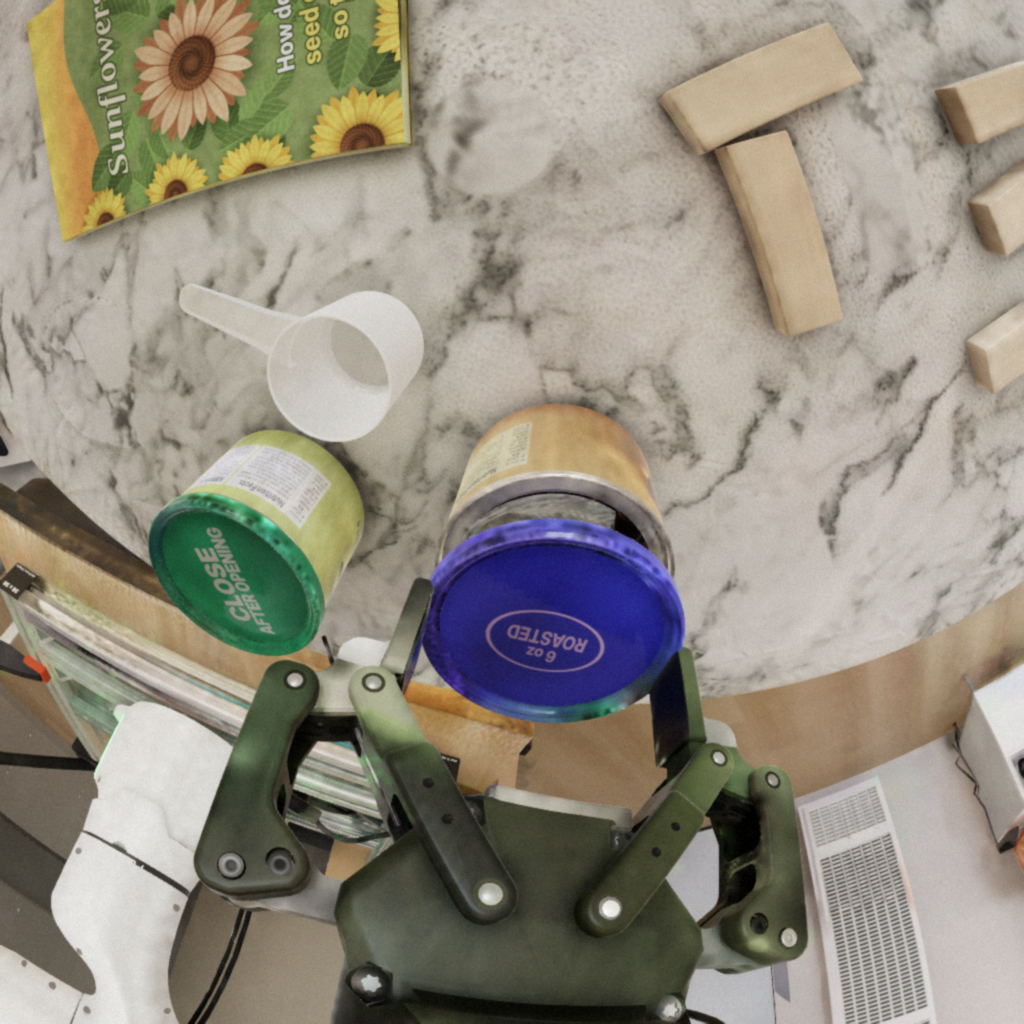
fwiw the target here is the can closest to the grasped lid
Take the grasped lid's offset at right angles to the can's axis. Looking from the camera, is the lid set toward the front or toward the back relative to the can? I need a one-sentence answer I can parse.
It is set toward the back.
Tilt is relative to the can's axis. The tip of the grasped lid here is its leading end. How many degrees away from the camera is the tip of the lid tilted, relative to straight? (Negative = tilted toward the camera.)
2.5°
